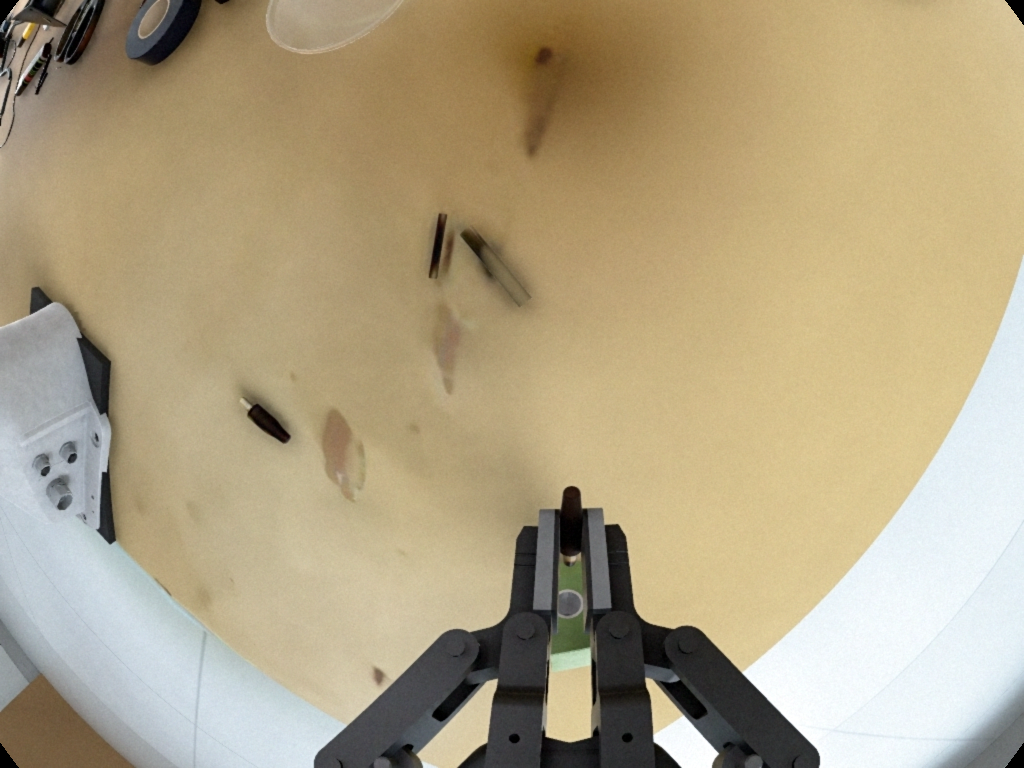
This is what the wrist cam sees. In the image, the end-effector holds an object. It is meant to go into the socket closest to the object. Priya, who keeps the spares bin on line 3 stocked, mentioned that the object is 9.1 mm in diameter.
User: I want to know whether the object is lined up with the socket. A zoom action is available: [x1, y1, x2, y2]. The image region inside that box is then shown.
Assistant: [500, 480, 640, 620]
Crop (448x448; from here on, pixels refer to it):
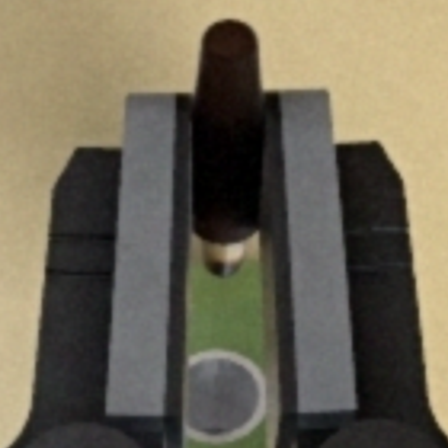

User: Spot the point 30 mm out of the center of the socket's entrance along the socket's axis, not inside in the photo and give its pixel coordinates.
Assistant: (219, 294)

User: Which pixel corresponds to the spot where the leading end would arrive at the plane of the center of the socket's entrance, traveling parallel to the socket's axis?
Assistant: (220, 343)

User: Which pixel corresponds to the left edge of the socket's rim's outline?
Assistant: (172, 395)

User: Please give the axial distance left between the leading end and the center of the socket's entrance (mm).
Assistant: 24 mm

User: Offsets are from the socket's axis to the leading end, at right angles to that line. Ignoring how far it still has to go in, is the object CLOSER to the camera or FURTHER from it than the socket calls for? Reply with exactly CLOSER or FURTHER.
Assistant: FURTHER

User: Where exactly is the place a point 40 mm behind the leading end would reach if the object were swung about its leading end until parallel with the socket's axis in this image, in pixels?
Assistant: (228, 62)

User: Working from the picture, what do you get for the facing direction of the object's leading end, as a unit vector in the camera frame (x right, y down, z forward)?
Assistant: [0.09, 0.80, 0.60]

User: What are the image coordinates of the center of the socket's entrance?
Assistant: (216, 396)

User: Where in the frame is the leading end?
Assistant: (223, 259)

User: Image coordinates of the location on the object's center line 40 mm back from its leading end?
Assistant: (229, 58)
